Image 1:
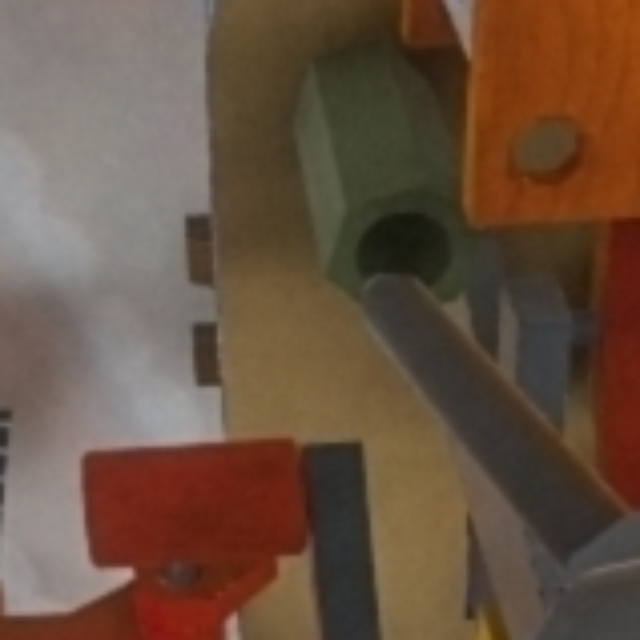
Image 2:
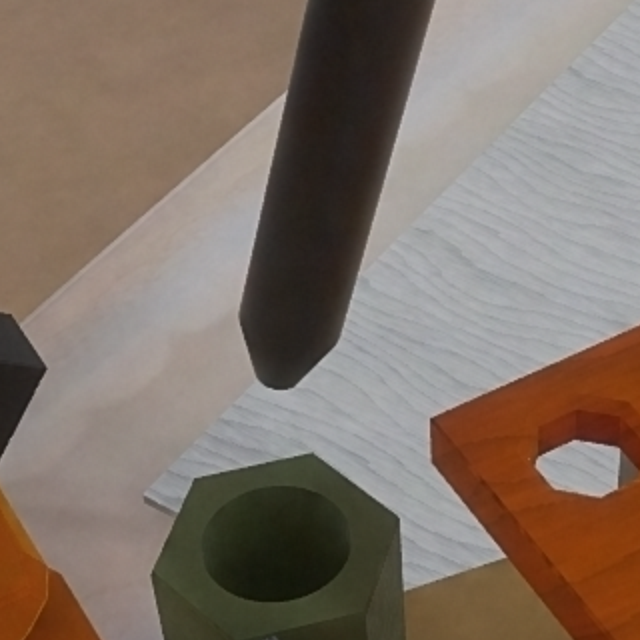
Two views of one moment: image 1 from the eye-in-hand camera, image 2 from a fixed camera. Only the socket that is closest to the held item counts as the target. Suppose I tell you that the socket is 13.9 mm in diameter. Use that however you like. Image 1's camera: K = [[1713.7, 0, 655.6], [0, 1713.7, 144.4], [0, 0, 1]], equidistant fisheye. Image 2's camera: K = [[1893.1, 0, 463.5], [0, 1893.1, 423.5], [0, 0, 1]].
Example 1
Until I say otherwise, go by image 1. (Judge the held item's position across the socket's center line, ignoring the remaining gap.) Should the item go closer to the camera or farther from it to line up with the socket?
Farther
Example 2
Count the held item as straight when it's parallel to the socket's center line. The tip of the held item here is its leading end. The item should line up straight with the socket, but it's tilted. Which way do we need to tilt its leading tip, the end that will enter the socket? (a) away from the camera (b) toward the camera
b
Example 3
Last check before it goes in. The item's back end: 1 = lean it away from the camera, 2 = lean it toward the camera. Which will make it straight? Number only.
1
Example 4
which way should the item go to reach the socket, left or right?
right
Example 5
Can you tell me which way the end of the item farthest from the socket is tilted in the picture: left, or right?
Right
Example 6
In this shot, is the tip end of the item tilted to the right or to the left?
It's tilted to the left.
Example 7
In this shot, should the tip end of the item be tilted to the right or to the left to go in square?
It should be tilted to the right.
